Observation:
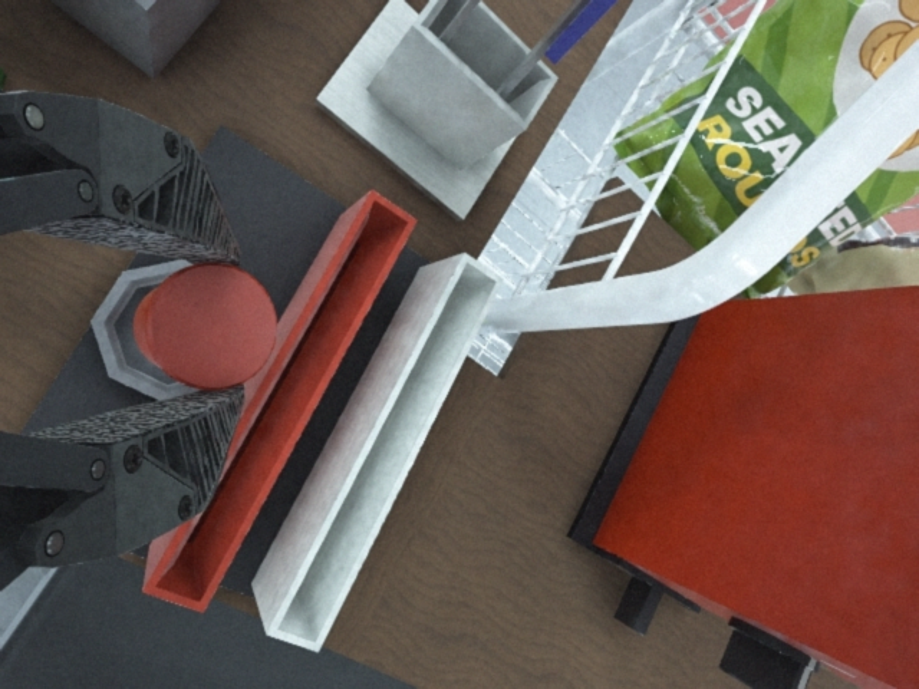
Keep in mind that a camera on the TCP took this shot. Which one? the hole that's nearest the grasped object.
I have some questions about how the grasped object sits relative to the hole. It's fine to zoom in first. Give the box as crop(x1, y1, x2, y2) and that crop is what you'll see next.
crop(0, 210, 280, 490)
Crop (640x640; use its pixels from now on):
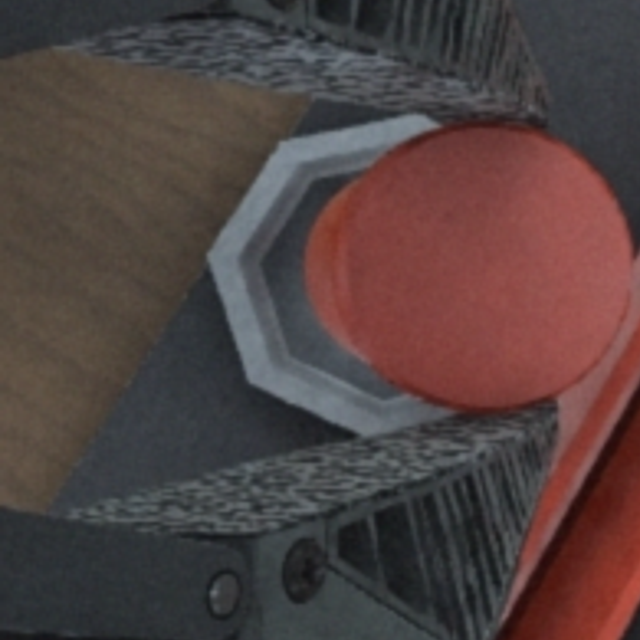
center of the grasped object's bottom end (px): (418, 268)
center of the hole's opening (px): (399, 276)
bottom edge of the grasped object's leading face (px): (417, 373)
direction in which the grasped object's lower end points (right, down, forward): [-0.66, -0.02, 0.75]
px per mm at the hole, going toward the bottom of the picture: 5.7
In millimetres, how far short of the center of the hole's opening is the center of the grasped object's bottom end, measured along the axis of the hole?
Can't tell exactly when looking along the axis: probably 20 to 48 mm. A look from the side would settle it.
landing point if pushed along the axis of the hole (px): (417, 274)
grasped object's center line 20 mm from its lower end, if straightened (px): (419, 264)
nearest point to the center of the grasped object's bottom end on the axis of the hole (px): (396, 270)
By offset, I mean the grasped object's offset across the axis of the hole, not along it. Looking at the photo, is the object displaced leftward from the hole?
No
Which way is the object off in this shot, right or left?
It's off to the right.
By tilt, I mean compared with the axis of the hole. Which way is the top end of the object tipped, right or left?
It's tipped right.
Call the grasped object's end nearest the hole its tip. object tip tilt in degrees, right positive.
-17
